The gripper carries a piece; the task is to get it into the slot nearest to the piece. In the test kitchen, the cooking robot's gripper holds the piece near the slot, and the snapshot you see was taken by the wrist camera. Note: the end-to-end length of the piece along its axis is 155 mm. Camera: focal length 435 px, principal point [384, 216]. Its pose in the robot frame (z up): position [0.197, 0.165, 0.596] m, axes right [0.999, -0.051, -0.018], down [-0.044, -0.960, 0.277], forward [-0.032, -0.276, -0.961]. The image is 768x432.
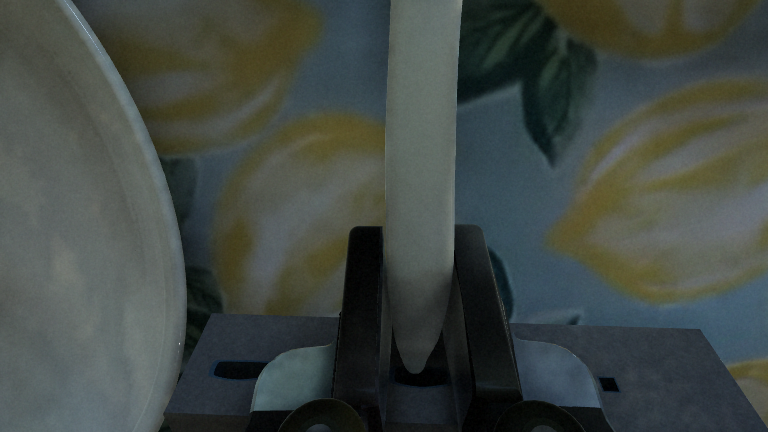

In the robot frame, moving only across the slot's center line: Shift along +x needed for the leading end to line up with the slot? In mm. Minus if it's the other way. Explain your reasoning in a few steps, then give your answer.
Move right ≈ 1.6 mm, along [0.99, -0.08, 0.09]
Move to the far side ≈ -1.5 mm, along [0.12, 0.33, -0.94]
x: 1.6 × 0.99 + -1.5 × 0.12 = 1.4 mm
Answer: +1.4
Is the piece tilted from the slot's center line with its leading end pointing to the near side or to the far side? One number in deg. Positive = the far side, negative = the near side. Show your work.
Leading end at [414, 368]
50 mm back along its center line: [424, 163]
If it were straight, that would be at [425, 167]
The difference has a component of 4.5 px to the far side
At about 3.19 px/mm, that's 4.5 / 3.19 = 1.4 mm
Its tail end leans asin(1.4 / 50) = 2° that way, so its leading end points to the near side
Answer: -2
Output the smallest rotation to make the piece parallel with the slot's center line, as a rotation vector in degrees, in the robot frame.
[2, 0, 0]
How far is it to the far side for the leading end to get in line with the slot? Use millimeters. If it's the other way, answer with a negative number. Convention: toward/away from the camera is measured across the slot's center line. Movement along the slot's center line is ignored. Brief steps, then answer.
Leading end at [414, 368], slot at [421, 377]
Gap along the axis ≈ 0.8 mm
Pushed straight in, it lands at [414, 370]
Its miss has a component of 6.2 px to the far side
Scale that way ≈ 4.01 px/mm
Offset = 6.2 / 4.01 = 1.5 mm
Answer: -1.5
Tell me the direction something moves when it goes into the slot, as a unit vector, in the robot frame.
[-0.05, -0.94, -0.33]
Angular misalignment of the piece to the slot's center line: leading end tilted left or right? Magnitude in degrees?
0 degrees
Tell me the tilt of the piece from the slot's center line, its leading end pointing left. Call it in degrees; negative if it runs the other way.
0
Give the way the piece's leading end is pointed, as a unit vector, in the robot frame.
[-0.05, -0.95, -0.31]
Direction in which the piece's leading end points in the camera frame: [0.01, 0.83, 0.56]
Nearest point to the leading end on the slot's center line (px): [421, 375]
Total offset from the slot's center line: 2.2 mm
